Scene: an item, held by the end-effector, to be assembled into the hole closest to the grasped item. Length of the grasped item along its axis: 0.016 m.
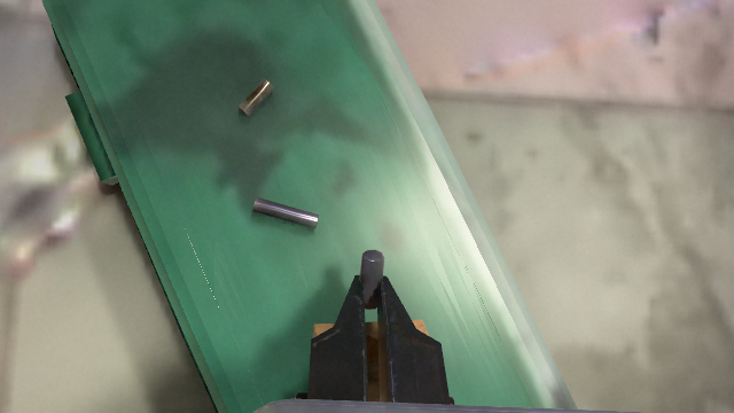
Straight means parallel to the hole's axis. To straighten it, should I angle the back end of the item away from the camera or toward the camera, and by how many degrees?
Away from the camera, 5 degrees

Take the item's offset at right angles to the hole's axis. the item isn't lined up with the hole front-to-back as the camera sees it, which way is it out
back, away from the camera
